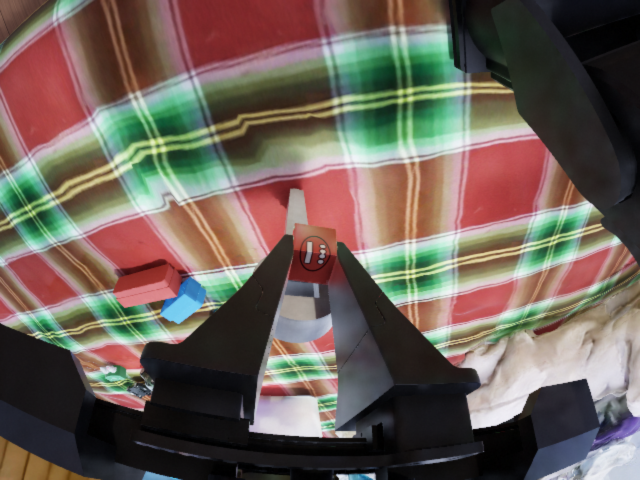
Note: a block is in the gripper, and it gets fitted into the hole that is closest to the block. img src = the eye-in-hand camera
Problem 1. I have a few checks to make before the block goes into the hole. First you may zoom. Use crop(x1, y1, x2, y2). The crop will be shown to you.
crop(230, 230, 360, 360)
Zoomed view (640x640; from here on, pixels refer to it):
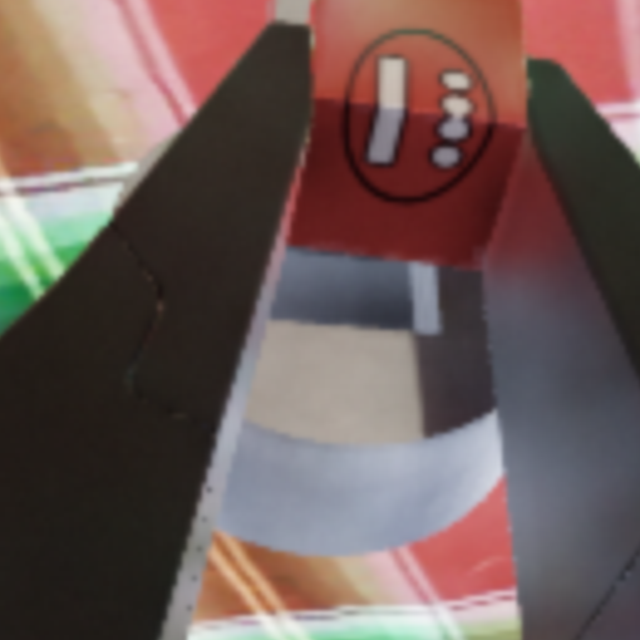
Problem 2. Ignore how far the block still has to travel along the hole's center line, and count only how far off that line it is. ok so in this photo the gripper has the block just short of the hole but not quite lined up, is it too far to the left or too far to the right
too far to the right
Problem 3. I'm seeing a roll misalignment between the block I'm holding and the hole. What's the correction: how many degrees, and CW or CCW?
3° CCW
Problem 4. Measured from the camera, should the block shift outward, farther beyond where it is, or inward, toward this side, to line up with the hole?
Outward
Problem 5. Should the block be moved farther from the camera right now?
Yes
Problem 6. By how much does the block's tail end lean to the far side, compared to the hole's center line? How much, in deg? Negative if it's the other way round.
1
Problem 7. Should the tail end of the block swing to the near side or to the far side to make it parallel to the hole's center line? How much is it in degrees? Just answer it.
Near side, 1°
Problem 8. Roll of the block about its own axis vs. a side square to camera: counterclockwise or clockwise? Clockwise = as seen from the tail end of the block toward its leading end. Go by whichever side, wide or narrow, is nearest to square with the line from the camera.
Counterclockwise
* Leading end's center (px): (383, 190)
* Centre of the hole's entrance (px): (341, 254)
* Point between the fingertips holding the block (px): (426, 68)
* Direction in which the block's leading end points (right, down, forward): [-0.20, 0.75, 0.63]
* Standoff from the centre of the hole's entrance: 14.1 mm
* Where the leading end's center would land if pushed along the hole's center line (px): (357, 292)
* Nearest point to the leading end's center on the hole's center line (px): (365, 152)
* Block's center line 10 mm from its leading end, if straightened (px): (404, 108)
